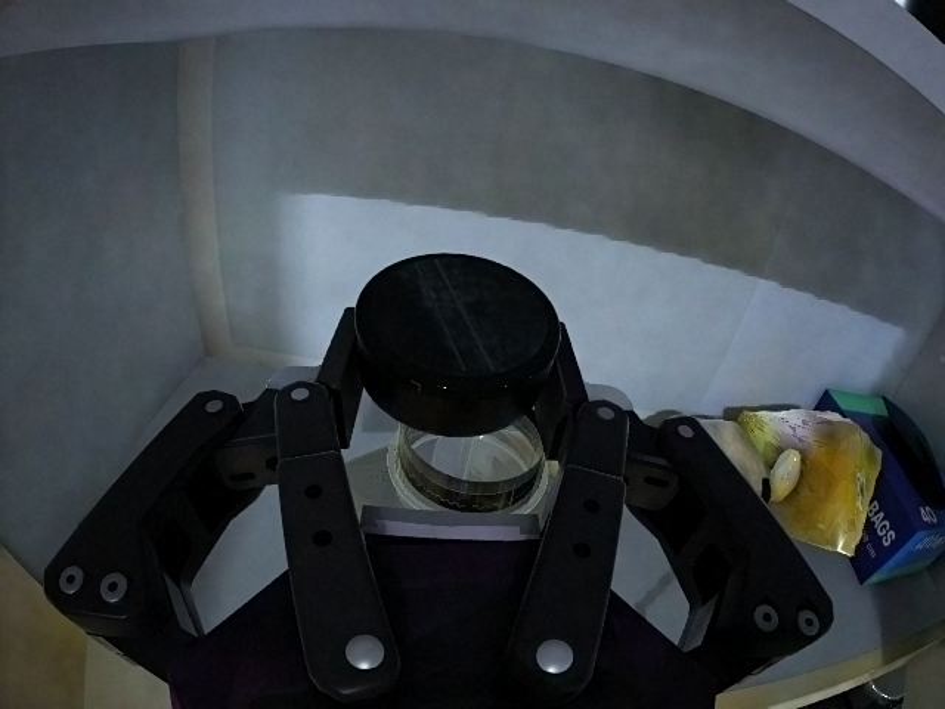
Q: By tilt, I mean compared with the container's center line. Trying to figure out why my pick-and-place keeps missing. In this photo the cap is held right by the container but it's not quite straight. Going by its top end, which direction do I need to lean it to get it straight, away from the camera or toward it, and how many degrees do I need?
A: Away from the camera, 11°
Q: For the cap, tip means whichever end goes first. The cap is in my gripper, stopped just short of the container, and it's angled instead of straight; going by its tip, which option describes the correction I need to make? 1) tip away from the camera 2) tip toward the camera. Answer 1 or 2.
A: 2
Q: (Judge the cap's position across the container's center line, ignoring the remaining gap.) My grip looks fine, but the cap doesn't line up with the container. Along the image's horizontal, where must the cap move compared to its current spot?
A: To the right of it.
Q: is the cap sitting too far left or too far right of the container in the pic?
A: too far left
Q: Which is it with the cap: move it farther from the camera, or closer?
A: Move it closer to the camera, 2 mm.
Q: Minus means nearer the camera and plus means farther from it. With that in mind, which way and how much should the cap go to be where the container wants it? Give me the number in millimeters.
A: -2 mm
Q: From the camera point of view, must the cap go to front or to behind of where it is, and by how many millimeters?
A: To front, 2 mm
